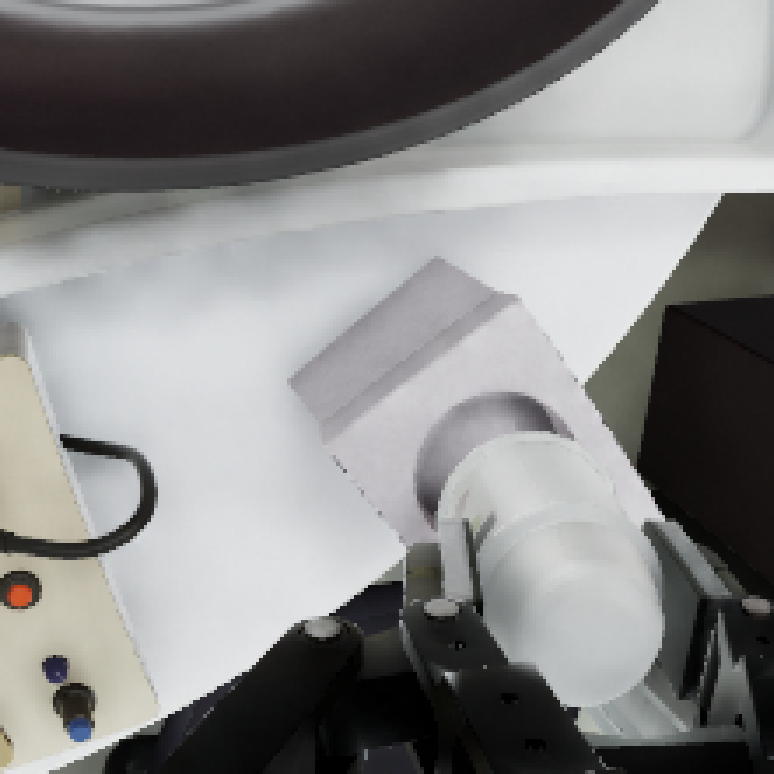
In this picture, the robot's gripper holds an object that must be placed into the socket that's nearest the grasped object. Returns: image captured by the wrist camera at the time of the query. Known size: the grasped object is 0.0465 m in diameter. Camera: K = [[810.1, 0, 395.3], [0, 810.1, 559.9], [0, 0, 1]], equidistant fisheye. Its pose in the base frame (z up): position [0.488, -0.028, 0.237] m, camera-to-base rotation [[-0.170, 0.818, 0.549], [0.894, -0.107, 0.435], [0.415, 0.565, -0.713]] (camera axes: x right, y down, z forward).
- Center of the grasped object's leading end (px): [528, 521]
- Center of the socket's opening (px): [499, 475]
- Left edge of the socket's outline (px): [414, 478]
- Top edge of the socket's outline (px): [502, 391]
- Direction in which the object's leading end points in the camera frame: [0.00, -0.34, 0.94]
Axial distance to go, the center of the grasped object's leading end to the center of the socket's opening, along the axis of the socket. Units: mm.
Hard to tell from this far: about 6 to 30 mm. A closer look would settle it.
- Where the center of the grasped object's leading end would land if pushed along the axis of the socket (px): [504, 491]
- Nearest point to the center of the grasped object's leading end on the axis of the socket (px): [523, 504]
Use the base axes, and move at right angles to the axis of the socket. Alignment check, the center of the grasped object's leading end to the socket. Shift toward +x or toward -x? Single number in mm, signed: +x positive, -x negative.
-4.2
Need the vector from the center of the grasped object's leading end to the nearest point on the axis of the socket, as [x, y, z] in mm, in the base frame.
[-4.2, -1.8, -1.7]
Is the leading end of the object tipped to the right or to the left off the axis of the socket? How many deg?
6 deg right
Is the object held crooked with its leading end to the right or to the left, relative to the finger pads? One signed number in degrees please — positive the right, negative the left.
0
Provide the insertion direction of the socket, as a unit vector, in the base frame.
[0.23, 0.34, -0.91]
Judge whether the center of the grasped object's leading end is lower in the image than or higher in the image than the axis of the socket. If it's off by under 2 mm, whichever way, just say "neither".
Lower
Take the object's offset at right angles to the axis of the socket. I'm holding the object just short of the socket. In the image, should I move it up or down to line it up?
up
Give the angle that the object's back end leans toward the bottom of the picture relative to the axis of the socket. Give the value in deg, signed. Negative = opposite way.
-2
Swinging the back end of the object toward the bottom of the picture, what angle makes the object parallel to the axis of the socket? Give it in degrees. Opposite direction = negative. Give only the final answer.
+2
